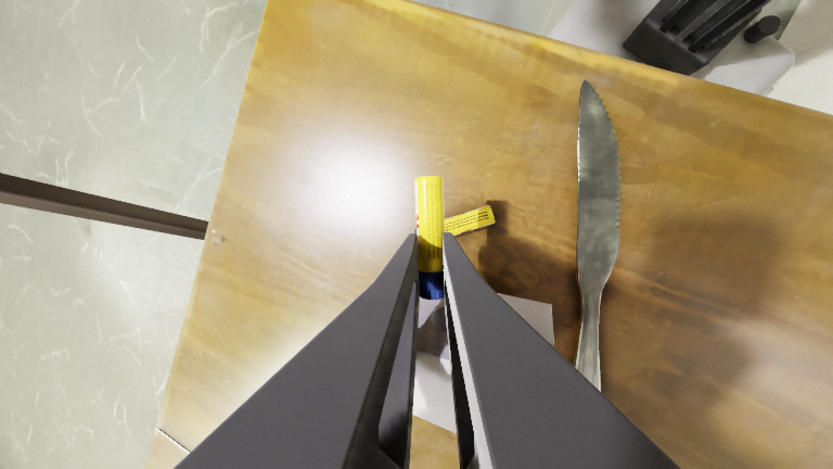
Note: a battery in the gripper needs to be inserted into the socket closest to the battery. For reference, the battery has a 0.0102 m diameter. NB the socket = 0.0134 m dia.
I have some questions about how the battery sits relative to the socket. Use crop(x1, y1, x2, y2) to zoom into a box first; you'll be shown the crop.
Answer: crop(310, 190, 480, 360)
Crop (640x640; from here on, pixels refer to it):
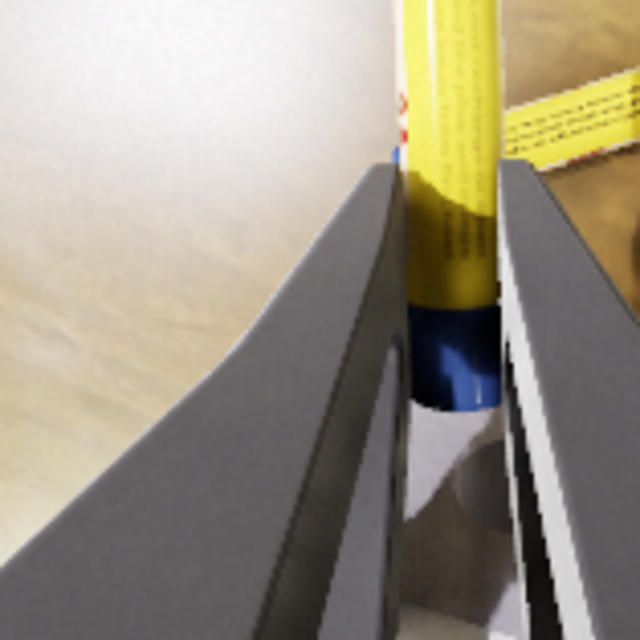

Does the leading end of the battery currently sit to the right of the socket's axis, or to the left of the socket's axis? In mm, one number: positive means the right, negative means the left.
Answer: -5.6

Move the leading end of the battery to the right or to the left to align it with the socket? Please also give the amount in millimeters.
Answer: right, 5.6 mm

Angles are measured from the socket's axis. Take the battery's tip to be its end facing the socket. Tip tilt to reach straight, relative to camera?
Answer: 21.0° away from the camera.

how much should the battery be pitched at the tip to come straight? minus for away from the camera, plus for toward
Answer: -21.0°

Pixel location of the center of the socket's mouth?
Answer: [518, 483]

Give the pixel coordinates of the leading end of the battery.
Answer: [461, 405]

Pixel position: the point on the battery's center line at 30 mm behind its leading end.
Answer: [450, 102]

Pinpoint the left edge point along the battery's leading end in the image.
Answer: [409, 405]

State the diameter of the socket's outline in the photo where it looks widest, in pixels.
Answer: 129 px

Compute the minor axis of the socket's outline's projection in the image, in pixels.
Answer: 95 px

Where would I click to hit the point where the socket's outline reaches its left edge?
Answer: [454, 483]

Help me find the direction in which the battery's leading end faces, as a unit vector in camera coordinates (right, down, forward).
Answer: [0.04, 1.00, 0.09]

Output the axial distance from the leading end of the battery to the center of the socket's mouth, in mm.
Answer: 11.1 mm

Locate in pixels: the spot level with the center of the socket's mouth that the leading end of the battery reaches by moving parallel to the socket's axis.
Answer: [464, 488]
